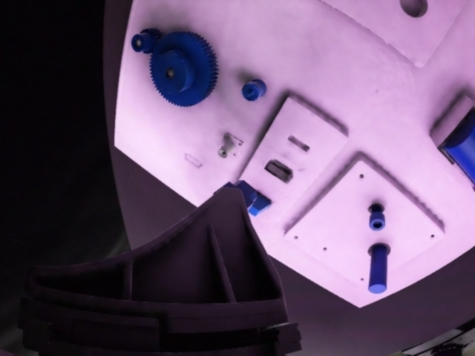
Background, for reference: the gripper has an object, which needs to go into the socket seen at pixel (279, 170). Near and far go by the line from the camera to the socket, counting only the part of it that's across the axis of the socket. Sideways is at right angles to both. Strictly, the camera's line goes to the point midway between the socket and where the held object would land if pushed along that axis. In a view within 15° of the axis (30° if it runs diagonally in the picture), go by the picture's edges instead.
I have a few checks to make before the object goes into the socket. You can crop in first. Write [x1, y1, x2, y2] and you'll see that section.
[210, 150, 310, 250]
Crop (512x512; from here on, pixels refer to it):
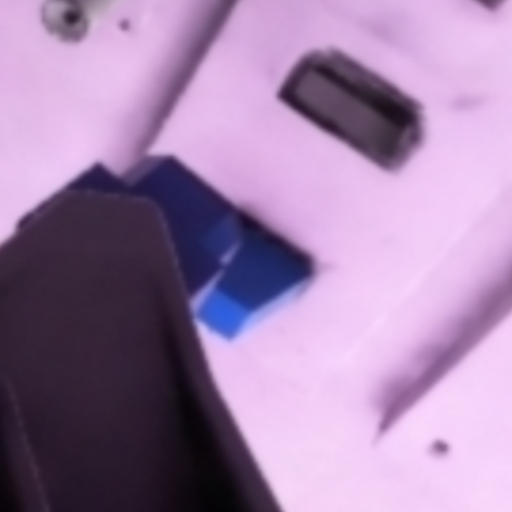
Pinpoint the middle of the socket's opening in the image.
[356, 106]
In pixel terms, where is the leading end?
[191, 201]
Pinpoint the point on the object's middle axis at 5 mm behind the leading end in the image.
[171, 219]
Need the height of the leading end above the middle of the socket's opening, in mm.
33.0 mm
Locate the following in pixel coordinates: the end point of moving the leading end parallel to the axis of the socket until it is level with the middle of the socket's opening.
[274, 78]
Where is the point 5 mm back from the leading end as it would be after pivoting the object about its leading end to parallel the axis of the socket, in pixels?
[176, 223]
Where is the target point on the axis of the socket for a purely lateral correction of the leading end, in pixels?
[285, 237]
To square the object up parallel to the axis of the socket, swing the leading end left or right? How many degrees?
left, 11°
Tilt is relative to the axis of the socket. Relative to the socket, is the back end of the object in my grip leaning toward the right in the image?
No
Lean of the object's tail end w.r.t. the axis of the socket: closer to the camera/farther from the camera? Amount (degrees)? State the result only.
closer, 1°
